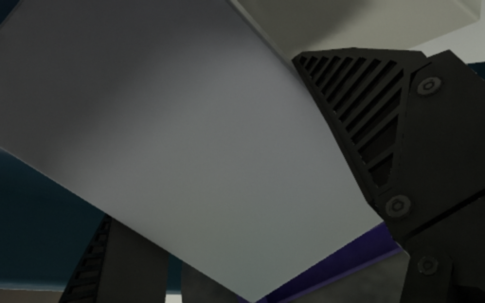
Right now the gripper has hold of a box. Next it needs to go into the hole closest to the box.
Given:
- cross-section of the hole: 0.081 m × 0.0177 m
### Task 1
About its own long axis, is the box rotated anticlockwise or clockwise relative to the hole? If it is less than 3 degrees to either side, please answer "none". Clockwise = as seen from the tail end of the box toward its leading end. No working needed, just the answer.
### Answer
none
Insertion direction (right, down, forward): [0.40, 0.44, 0.81]
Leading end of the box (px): (322, 245)
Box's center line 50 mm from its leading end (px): (242, 179)
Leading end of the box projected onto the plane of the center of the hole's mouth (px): (331, 255)

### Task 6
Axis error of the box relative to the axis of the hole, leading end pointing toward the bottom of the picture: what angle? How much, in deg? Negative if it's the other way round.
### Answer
16
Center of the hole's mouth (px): (330, 255)
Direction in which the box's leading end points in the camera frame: [0.66, 0.58, 0.47]

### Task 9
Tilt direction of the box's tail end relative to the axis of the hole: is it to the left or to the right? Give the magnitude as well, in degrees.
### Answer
Left, 19 degrees

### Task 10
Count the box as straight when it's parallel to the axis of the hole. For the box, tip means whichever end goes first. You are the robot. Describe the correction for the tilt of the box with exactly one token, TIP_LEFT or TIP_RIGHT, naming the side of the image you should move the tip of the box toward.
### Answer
TIP_LEFT
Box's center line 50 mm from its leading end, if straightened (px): (284, 204)
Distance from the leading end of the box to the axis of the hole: 0.5 mm
